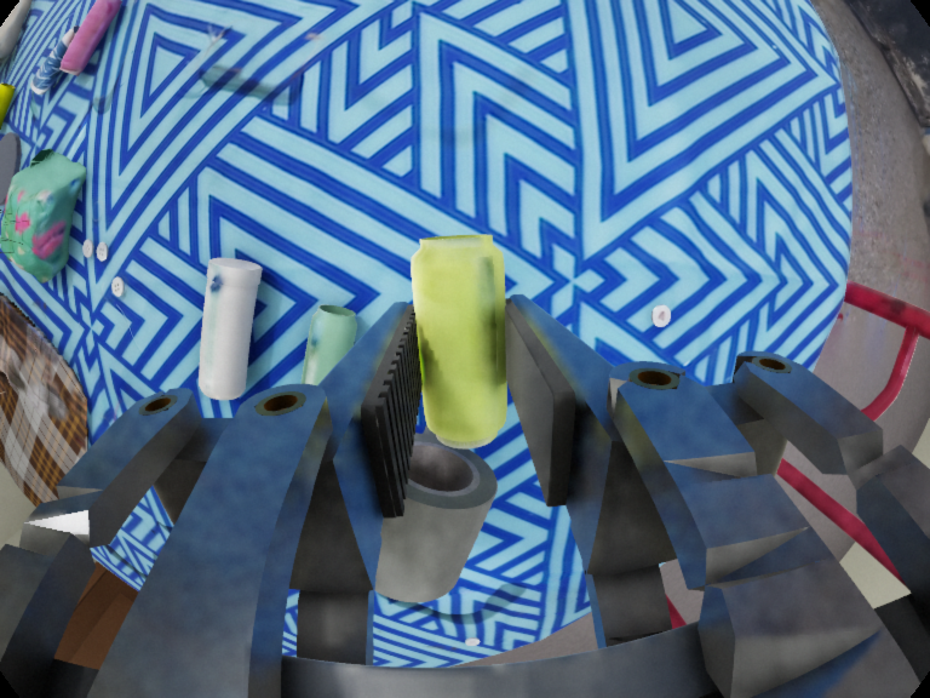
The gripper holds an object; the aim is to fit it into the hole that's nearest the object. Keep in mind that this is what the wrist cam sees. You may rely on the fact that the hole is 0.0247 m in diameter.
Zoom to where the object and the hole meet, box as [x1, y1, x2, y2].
[380, 120, 810, 550]
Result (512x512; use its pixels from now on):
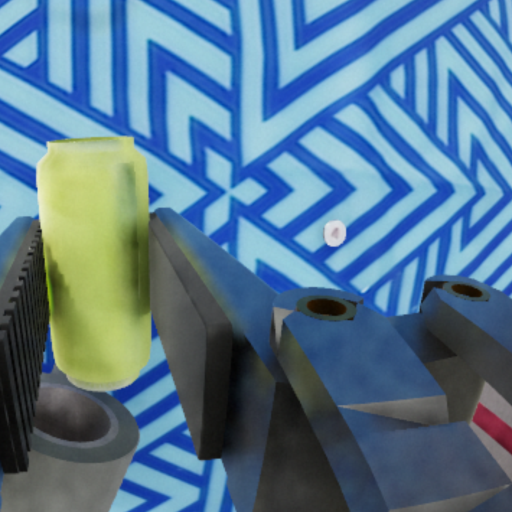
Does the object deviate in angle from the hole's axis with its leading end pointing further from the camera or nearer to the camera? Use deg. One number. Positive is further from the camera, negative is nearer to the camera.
7
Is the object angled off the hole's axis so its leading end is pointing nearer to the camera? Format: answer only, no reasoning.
no
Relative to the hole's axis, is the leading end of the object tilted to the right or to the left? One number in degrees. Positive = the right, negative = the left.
19
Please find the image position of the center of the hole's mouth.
(65, 412)
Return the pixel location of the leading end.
(103, 371)
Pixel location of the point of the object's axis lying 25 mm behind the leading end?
(97, 277)
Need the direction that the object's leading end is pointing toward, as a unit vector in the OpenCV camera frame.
[0.05, 0.94, 0.33]
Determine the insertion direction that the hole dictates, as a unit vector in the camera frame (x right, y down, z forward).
[-0.29, 0.93, 0.24]
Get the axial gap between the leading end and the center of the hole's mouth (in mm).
14.8
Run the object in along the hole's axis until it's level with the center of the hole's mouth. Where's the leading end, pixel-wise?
(86, 418)
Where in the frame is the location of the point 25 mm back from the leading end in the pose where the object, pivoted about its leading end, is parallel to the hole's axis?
(134, 278)
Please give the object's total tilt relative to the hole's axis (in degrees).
20
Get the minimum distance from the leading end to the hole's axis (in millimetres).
5.7
